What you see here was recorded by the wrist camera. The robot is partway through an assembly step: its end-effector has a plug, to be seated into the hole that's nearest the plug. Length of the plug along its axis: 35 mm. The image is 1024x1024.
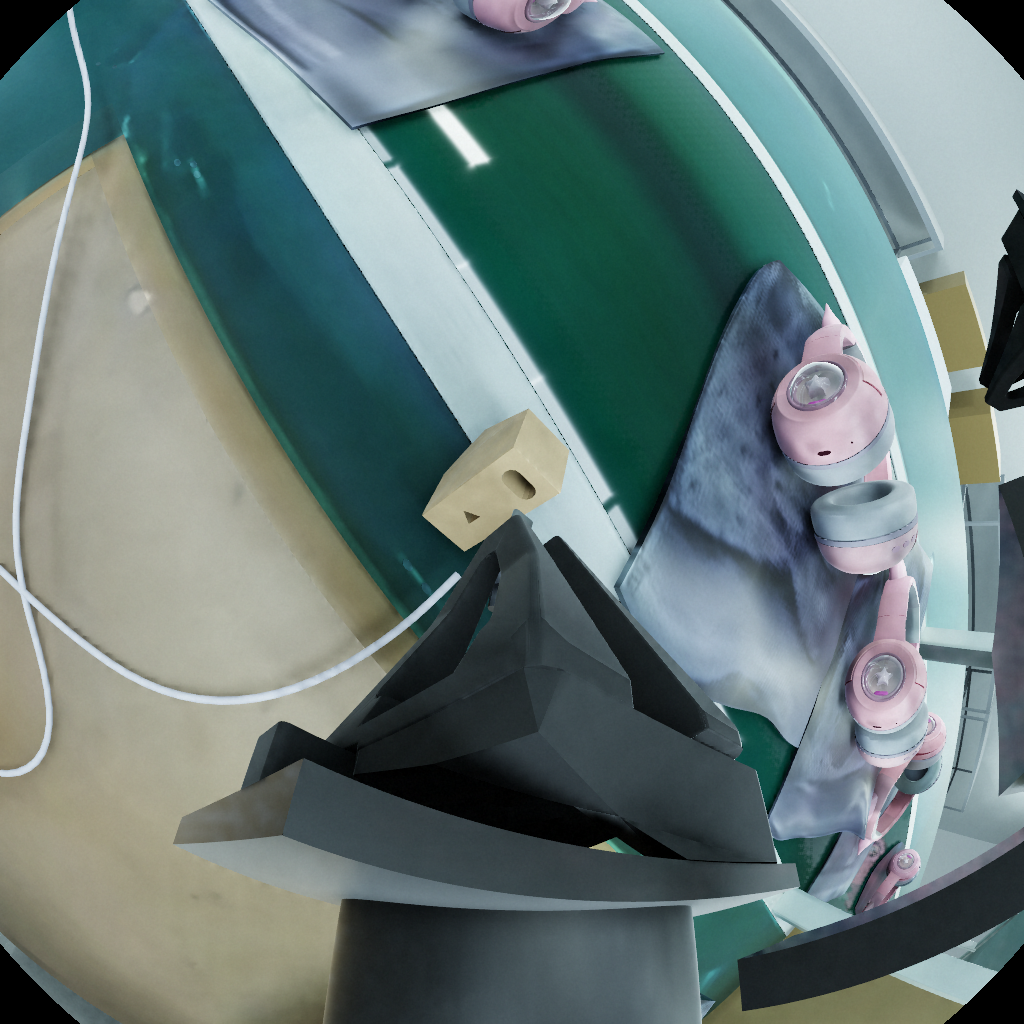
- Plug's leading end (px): [523, 516]
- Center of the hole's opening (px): [518, 485]
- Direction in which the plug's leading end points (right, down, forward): [0.24, -0.73, 0.64]
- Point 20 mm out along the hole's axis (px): [505, 524]
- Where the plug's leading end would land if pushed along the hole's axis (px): [529, 497]
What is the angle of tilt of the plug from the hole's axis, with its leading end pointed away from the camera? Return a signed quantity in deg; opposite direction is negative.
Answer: -9
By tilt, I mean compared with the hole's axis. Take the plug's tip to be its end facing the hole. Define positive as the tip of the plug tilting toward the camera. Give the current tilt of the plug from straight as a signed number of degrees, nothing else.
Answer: 9
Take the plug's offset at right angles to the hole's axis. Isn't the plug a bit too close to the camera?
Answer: No
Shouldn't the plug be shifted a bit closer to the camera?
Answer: Yes
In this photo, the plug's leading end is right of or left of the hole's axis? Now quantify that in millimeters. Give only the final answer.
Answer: Right, 4.5 mm
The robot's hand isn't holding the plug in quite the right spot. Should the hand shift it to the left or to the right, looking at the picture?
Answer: It should shift it to the left.
